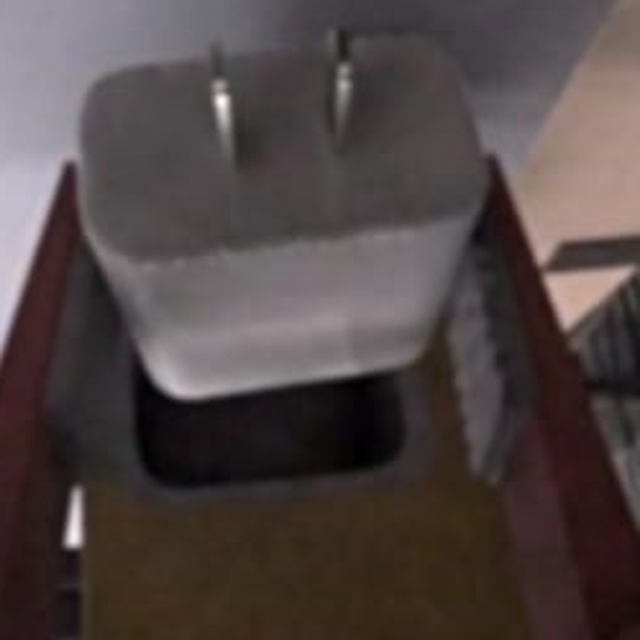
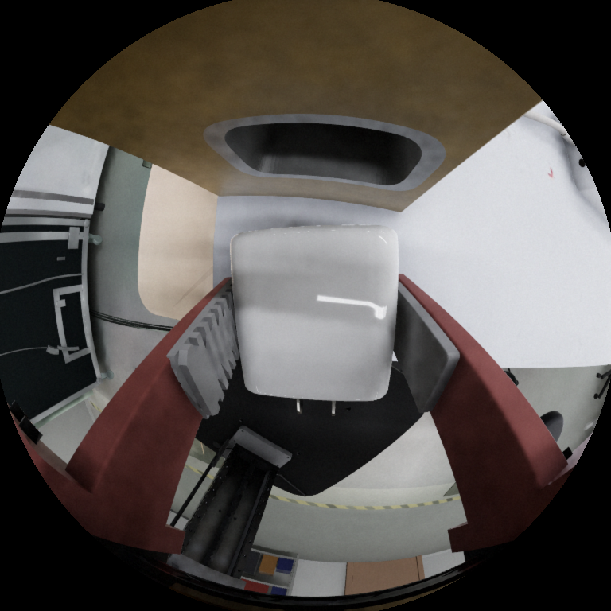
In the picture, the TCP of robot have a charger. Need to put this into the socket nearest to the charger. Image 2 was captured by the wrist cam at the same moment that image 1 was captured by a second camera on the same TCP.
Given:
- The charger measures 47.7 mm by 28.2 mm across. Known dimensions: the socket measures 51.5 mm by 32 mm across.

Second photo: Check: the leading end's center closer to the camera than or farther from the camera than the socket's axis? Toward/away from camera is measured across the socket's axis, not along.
Farther
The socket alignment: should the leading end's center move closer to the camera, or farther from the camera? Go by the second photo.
Closer
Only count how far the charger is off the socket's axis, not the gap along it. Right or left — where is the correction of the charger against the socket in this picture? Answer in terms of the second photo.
Left
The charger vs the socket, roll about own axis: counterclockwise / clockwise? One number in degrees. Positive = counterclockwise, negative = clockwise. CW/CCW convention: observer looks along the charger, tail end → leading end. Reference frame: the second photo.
1
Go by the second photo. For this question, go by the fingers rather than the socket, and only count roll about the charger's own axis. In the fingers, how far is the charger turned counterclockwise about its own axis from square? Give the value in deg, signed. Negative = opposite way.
8
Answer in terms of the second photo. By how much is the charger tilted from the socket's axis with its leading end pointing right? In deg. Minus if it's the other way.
-10
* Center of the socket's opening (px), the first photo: (270, 396)
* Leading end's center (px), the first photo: (285, 310)
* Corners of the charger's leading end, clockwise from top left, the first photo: (141, 259), (401, 223), (435, 363), (155, 406)
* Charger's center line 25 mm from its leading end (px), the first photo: (282, 237)
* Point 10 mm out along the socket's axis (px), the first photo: (278, 378)
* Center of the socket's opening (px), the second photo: (322, 155)
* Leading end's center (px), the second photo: (313, 231)
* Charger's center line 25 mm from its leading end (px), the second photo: (315, 312)
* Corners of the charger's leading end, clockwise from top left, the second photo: (221, 233), (402, 224), (382, 235), (258, 240)
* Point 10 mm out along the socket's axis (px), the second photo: (317, 186)
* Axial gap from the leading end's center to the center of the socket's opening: 21.7 mm
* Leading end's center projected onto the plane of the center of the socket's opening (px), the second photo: (322, 167)
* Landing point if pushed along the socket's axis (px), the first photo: (267, 355)
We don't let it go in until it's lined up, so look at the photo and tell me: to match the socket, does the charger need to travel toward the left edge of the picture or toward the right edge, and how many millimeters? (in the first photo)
Toward the right edge, 3.5 mm
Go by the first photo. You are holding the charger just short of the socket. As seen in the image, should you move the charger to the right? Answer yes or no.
Yes
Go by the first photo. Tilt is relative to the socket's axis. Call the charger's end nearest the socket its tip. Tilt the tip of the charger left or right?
Left
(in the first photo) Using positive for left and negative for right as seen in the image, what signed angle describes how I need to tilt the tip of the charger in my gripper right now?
9°
